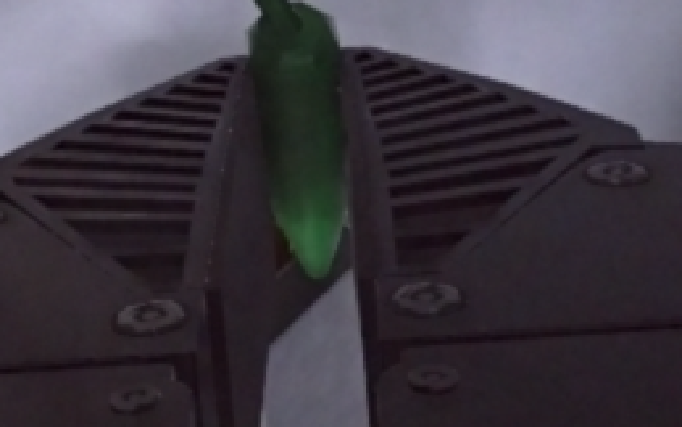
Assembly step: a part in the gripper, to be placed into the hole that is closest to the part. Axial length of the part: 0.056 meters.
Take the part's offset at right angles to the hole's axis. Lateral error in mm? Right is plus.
9.4 mm

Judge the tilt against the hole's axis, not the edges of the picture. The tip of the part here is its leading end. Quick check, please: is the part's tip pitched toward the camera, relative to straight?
No

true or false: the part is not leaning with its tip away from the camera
false

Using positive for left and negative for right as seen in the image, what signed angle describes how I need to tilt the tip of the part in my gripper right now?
2°

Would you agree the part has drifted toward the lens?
Yes

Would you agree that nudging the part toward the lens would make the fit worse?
Yes
